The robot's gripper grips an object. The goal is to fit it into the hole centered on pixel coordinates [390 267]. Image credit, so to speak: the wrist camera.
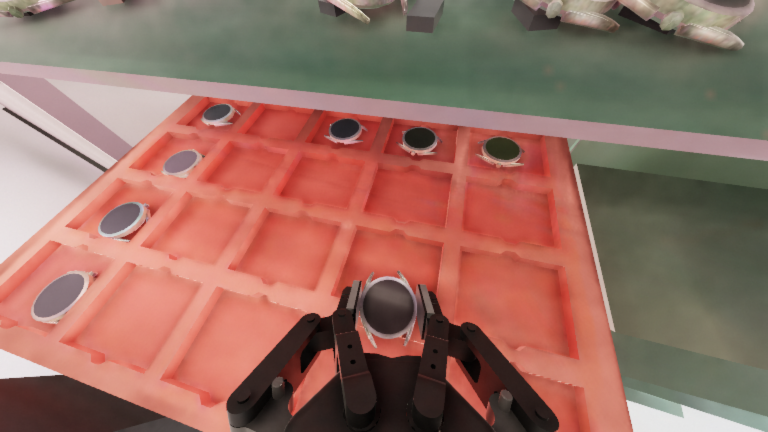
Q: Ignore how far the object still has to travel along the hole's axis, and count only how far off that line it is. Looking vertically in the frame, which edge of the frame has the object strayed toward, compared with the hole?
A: The bottom edge
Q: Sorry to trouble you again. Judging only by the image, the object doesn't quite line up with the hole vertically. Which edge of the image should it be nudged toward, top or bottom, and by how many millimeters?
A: Top, 35.1 mm
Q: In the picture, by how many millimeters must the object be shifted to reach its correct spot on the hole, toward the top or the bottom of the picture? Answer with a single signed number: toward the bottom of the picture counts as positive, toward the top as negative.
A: -35.1 mm
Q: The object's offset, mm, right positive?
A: -2.3 mm
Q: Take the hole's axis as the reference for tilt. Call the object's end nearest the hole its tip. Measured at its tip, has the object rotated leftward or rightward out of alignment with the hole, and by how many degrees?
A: Leftward, 6°
